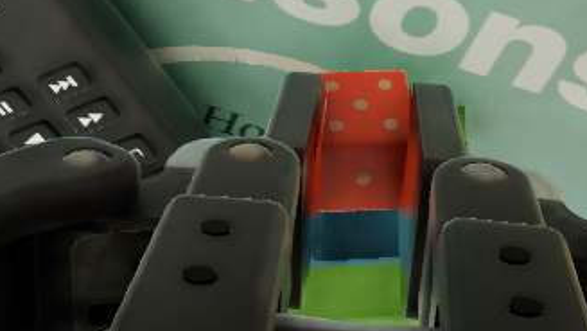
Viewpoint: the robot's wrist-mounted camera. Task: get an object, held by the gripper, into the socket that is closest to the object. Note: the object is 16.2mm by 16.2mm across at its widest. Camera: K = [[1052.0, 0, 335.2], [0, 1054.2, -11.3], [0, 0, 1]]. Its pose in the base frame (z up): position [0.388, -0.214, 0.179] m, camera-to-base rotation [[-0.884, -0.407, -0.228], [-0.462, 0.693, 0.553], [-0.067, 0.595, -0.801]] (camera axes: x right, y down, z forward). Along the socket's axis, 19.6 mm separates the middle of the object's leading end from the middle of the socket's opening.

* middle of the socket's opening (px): [362, 210]
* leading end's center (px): [355, 174]
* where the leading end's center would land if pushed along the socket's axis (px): [373, 225]
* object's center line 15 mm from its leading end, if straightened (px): [339, 128]
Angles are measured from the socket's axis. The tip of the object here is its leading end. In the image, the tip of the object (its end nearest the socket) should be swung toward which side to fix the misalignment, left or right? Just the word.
right
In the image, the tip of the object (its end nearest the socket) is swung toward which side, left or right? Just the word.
left
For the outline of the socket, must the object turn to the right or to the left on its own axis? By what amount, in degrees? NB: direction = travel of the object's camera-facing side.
left, 7°
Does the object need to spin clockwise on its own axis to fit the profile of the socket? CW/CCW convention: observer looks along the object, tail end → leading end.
yes
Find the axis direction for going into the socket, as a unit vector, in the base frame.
[-0.58, 0.77, -0.28]
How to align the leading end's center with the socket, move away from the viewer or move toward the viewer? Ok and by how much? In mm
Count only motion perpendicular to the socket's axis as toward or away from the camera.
away, 3 mm
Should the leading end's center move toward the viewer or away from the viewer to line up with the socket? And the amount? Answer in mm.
away, 3 mm
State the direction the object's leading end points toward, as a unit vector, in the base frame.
[-0.42, 0.90, -0.04]
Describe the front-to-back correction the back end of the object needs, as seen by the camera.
Leaning toward the camera
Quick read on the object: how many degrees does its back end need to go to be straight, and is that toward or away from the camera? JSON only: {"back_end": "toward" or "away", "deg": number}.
{"back_end": "toward", "deg": 9}
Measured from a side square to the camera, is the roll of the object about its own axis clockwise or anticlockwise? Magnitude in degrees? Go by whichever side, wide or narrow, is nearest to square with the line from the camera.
anticlockwise, 9°
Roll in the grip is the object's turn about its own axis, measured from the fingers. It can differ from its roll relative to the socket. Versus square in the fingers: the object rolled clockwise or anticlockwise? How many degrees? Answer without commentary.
anticlockwise, 9°
